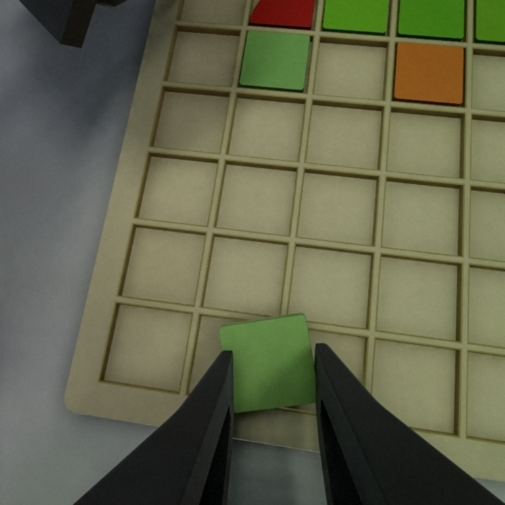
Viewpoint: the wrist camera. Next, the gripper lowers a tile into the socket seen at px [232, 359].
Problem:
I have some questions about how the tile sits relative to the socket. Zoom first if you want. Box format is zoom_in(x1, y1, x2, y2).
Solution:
zoom_in(120, 230, 390, 500)
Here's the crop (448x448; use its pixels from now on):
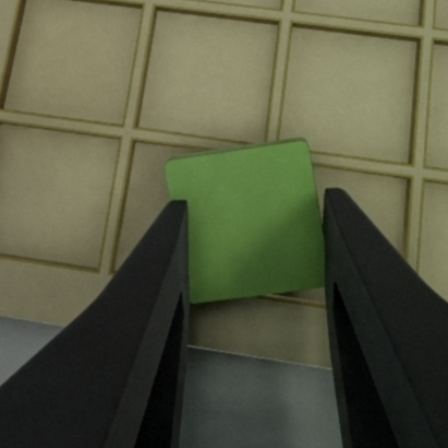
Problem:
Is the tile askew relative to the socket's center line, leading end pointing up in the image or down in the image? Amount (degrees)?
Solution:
Up, 15 degrees
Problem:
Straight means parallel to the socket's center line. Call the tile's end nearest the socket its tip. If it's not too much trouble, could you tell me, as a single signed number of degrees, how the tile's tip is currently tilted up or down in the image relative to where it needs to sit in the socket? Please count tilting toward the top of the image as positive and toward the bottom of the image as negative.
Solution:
+15°
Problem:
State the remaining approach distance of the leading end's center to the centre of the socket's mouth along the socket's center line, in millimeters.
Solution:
Unclear when looking along the axis: roughly 5 to 20 mm. A side view would settle it.
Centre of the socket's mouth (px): [187, 214]
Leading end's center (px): [248, 216]
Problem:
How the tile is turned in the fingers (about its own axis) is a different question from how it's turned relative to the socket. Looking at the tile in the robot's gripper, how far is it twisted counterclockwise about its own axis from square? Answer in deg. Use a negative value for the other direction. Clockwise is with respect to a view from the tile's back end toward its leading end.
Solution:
9
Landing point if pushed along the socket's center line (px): [248, 214]
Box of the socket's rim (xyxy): [110, 139, 262, 293]
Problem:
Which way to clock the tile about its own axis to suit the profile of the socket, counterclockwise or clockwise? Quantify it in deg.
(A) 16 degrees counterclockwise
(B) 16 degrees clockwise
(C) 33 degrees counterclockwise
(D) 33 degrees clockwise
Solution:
B
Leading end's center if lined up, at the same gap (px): [179, 216]
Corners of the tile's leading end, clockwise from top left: [166, 156], [307, 135], [331, 278], [190, 296]
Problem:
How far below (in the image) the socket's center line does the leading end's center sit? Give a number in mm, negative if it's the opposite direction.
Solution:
0.0
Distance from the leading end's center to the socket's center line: 12.0 mm
